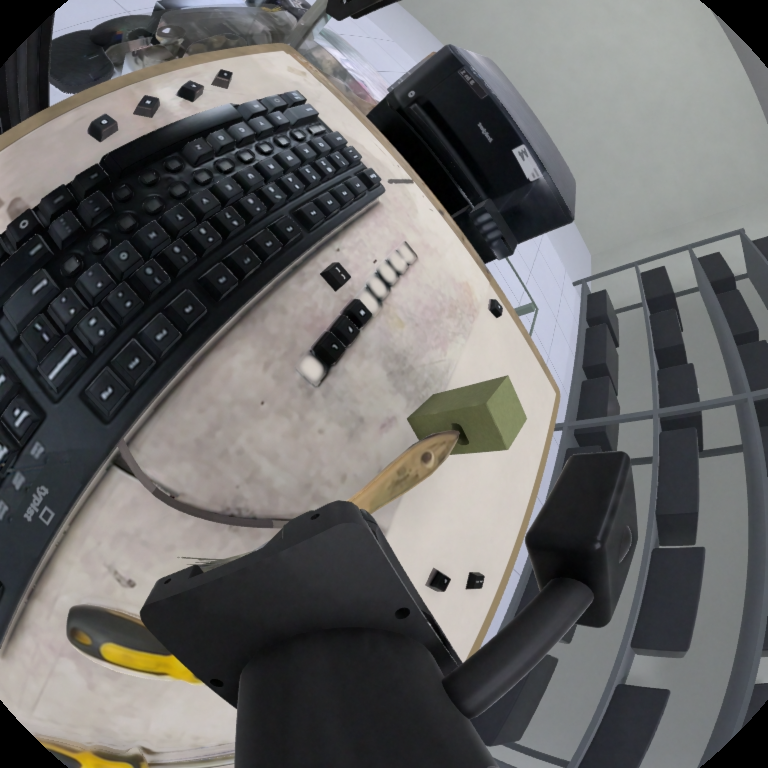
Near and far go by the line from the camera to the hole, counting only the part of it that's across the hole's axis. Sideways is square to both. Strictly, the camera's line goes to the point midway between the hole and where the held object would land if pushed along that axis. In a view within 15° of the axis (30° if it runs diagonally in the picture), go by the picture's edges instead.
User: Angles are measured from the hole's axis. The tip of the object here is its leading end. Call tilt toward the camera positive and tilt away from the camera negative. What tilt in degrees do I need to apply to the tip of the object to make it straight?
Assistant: -4°

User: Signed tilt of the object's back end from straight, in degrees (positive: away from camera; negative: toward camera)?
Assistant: +4°

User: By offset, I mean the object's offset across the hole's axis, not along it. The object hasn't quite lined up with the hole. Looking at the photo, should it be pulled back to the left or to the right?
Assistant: It should be pulled back to the right.

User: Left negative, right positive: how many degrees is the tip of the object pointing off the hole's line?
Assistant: 8°

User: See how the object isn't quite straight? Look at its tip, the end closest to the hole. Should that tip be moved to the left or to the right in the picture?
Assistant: Left

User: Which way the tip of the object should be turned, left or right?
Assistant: It should be turned to the left.

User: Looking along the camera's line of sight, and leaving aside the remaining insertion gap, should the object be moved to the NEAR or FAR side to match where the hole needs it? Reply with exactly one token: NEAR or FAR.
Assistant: FAR
